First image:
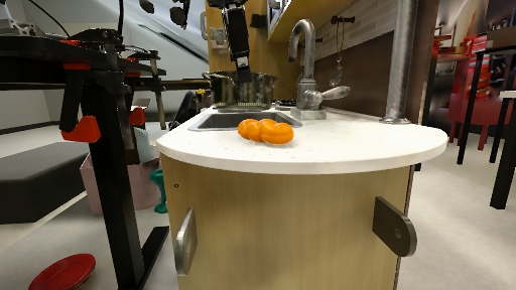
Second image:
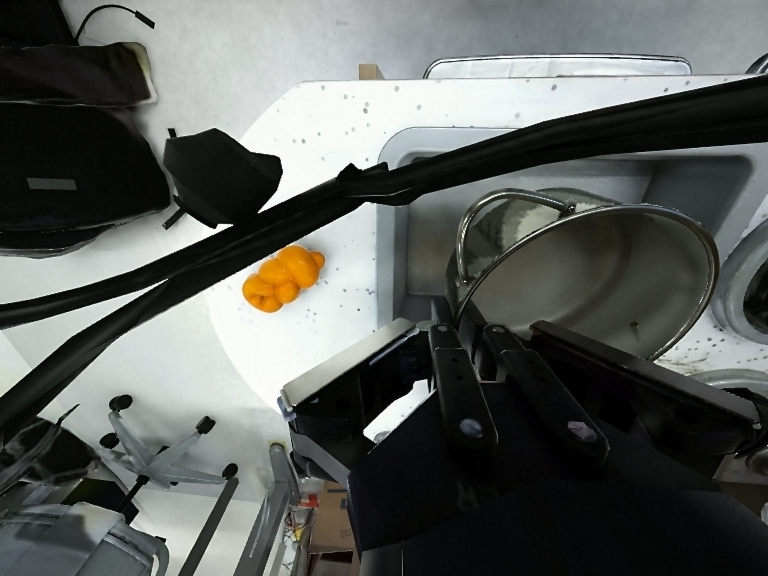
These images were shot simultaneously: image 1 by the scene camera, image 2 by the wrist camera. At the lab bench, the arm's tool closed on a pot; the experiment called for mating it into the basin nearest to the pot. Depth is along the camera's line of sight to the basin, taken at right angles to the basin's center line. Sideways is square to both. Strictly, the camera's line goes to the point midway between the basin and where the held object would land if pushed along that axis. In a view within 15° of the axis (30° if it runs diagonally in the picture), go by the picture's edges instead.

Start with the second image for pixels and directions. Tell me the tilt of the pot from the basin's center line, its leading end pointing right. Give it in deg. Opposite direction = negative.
-1
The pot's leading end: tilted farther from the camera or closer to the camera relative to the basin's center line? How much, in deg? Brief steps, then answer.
If it were straight, the pot would be seen about 32° from end-on
It's seen about 40° from end-on
Its rear end leans 40 - 32 = 8° farther from the camera, so its leading end points closer to the camera
So: Closer, 8°
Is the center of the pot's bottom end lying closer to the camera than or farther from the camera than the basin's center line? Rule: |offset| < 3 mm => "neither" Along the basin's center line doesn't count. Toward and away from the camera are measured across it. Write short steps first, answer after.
The second image: leading end at (524, 268), basin at (538, 266)
The first image: leading end at (241, 109), basin at (245, 118)
Let g be the gap along the axis, d the offset away from the second image's camera, and s the offset to the right in the second image
s ≈ -8.2 mm
In the second image it looks -4.4 mm out along the axis: 0.55 g + 0.84 d + 0.02 s = -4.4
In the first image it looks 17.0 mm out along the axis: 0.99 g + 0.09 d + 0.08 s = 17.0
Solving: g = 19.5 mm, d = -17.8 mm
So: Closer
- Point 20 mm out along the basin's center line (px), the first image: (244, 108)
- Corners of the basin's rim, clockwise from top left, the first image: (195, 128), (212, 113), (275, 111), (296, 125)
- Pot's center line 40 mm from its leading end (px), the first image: (242, 88)
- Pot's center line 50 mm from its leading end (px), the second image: (562, 312)
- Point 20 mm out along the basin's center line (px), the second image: (549, 278)
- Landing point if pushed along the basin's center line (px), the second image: (516, 257)
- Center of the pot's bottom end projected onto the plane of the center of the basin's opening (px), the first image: (242, 119)
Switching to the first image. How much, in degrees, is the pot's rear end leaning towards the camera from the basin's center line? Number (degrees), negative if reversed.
-6
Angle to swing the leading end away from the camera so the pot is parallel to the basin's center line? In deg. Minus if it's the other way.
6
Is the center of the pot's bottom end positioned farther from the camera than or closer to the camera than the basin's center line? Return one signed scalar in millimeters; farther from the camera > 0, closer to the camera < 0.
-18.4
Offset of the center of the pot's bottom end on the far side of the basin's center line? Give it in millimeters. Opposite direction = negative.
-18.4
